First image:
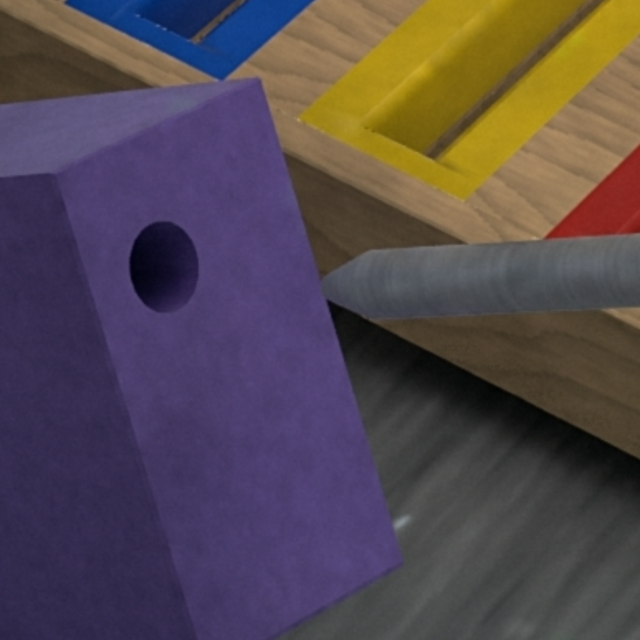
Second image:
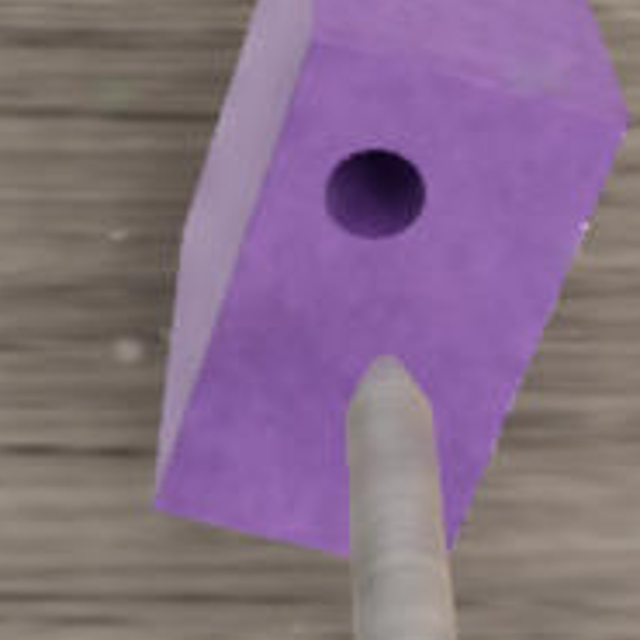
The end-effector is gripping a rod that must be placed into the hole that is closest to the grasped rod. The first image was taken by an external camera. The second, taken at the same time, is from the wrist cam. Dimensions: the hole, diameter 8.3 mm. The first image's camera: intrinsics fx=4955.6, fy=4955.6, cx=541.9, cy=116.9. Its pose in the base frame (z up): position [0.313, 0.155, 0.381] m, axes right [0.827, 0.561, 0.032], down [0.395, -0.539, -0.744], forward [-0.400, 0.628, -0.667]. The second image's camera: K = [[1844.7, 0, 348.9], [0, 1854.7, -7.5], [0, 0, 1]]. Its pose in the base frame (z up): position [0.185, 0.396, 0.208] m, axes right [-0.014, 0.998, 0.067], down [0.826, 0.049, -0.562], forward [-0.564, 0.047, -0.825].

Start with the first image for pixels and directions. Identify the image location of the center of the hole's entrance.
[164, 267]

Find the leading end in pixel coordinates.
[327, 287]

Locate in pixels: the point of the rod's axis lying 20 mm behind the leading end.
[491, 278]

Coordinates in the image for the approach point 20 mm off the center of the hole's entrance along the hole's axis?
[317, 256]

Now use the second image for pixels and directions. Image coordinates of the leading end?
[385, 364]

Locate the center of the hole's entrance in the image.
[374, 194]

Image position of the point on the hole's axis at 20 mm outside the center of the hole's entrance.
[385, 334]

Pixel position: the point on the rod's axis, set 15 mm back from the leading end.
[395, 500]

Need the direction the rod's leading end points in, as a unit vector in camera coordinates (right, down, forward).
[-0.03, -0.40, 0.92]

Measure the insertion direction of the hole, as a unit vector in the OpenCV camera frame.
[-0.02, -0.39, 0.92]

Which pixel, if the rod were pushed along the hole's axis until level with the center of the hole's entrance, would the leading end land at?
[375, 231]

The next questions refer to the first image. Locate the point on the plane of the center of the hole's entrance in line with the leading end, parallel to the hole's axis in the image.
[183, 296]

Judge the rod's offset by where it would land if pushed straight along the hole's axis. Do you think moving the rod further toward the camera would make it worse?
No

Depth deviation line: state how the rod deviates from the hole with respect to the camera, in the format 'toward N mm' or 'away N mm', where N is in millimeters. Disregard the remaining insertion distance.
away 2.0 mm

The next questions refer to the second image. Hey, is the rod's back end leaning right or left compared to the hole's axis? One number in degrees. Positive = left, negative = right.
0
